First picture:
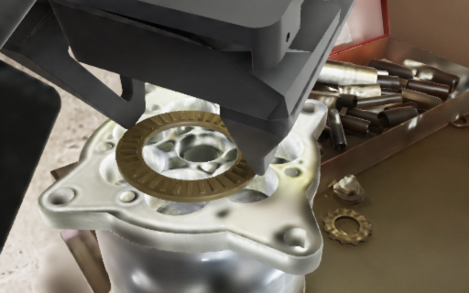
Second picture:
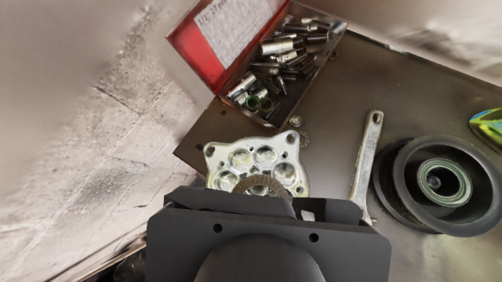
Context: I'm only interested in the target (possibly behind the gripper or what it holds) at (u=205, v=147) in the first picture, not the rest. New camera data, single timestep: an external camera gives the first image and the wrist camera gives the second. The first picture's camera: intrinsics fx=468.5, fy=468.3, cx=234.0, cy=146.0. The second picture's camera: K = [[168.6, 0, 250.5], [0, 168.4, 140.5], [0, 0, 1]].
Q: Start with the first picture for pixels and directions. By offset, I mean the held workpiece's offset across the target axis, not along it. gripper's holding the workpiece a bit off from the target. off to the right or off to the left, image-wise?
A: to the left
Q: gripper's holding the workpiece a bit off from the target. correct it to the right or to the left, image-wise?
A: to the right
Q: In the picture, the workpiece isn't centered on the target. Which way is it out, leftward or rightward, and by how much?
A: Leftward, 7 mm
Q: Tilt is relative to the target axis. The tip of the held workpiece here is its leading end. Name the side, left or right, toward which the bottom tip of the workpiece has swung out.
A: left
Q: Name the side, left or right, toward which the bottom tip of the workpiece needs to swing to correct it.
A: right
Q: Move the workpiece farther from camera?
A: Yes
